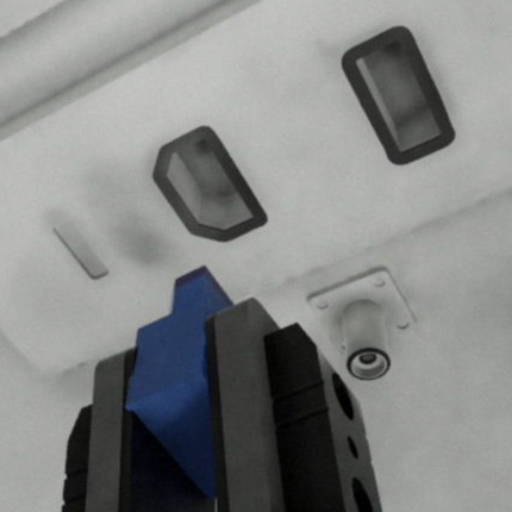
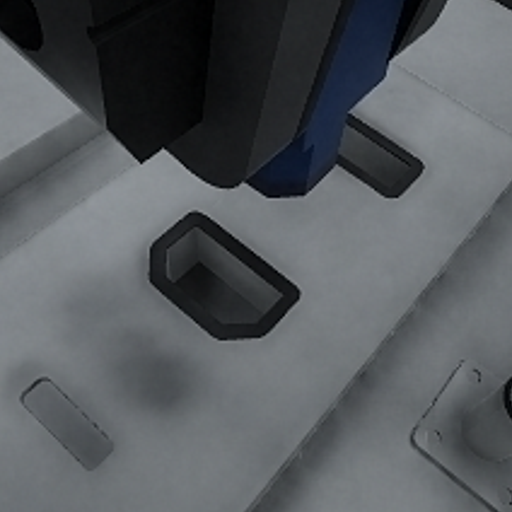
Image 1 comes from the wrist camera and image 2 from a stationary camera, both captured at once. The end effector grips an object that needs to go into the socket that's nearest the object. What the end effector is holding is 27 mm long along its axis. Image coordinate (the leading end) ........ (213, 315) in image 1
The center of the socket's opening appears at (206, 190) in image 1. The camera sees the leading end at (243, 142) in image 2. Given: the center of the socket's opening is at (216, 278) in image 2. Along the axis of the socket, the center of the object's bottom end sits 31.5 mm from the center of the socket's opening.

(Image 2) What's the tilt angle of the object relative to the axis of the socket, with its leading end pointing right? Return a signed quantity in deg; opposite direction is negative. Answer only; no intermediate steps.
0

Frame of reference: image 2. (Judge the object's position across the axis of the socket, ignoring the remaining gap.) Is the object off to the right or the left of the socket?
It's off to the right.

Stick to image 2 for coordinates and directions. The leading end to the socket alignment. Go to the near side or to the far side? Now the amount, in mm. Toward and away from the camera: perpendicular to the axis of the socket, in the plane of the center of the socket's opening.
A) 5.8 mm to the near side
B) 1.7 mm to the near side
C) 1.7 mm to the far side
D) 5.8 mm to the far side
C

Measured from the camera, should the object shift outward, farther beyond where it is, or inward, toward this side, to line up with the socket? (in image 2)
Outward
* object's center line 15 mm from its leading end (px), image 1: (209, 380)
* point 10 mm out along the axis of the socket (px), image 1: (203, 222)
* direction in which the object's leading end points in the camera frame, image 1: [0.06, -0.65, 0.76]
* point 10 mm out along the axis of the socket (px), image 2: (215, 242)
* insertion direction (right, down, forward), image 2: [-0.11, 0.52, 0.84]
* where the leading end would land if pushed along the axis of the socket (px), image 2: (238, 288)
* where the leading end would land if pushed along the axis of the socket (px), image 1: (220, 203)

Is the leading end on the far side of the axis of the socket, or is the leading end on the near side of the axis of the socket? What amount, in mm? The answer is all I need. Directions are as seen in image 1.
2.5 mm to the far side

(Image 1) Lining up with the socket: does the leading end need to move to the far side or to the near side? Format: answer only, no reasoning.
near side
